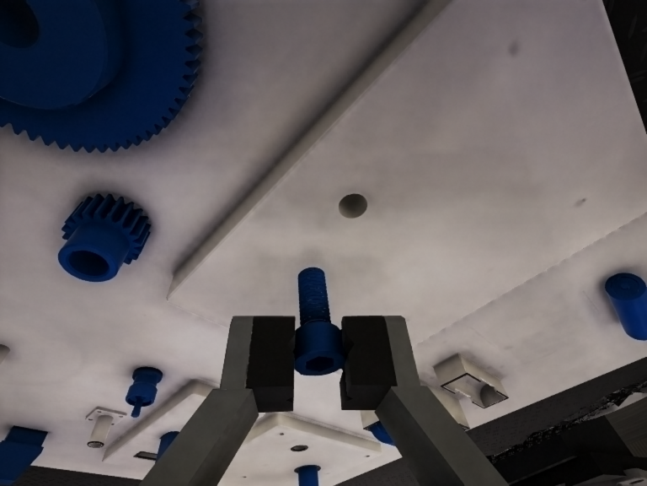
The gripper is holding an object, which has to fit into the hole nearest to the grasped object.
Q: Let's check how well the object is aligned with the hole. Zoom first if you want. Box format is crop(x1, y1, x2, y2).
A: crop(190, 160, 440, 410)
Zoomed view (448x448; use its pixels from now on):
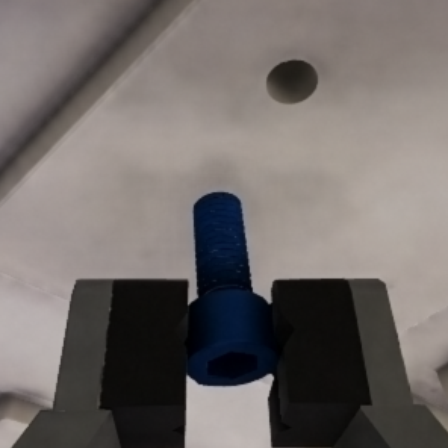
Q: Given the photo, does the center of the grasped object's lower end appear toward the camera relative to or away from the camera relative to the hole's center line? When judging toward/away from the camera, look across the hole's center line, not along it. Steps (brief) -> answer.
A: Leading end at [217, 206], hole at [292, 83]
Gap along the axis ≈ 15.4 mm
Pushed straight in, it lands at [211, 147]
Its miss has a component of 48.5 px away from the camera
Scale that way ≈ 4.39 px/mm
Offset = 48.5 / 4.39 = 11.0 mm
So: away
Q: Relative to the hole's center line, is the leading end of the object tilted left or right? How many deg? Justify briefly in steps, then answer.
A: Leading end at [217, 206]
20 mm back along its center line: [226, 312]
If it were straight, that would be at [227, 308]
The difference has a component of 1.5 px left
At about 7.02 px/mm, that's 1.5 / 7.02 = 0.2 mm
Its rear end leans asin(0.2 / 20) = 1° that way, so its leading end points right
So: 1 degree right
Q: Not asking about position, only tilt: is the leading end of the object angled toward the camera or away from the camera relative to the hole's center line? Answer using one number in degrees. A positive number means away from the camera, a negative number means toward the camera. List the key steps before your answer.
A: Leading end at [217, 206]
20 mm back along its center line: [226, 312]
If it were straight, that would be at [227, 308]
The difference has a component of 4.7 px away from the camera
At about 4.17 px/mm, that's 4.7 / 4.17 = 1.1 mm
Its rear end leans asin(1.1 / 20) = 3° that way, so its leading end points toward the camera
So: -3
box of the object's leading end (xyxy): [192, 190, 241, 222]
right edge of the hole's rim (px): [317, 78]
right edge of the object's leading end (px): [241, 202]
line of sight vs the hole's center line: 36 degrees
